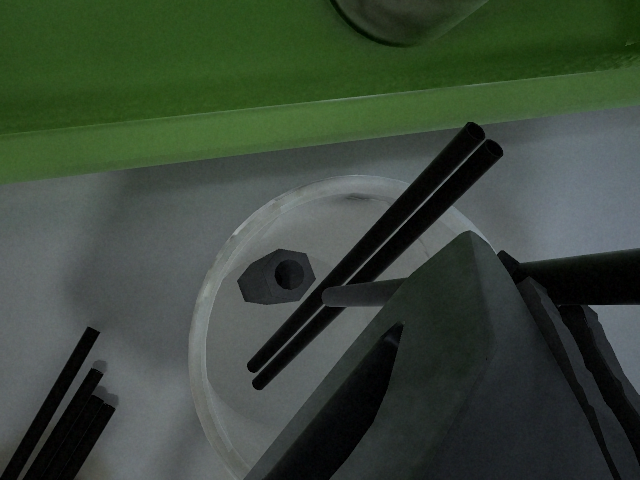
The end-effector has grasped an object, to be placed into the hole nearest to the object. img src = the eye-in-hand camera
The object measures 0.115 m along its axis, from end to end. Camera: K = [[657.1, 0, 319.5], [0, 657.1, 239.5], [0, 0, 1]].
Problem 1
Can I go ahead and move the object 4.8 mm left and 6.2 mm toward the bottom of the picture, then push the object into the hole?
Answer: No. That move goes the wrong way. Move the object 4.8 mm left and 6.2 mm toward the top of the picture. Then guide it straight in.
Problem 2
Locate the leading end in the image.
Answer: (330, 297)
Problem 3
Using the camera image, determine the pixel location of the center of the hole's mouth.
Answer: (289, 274)
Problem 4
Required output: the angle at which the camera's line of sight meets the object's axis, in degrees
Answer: 14.2
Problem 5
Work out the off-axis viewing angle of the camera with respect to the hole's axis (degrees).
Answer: 12.5
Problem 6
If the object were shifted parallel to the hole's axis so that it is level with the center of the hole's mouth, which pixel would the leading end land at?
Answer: (308, 299)
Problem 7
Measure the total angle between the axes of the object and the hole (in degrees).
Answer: 1.7
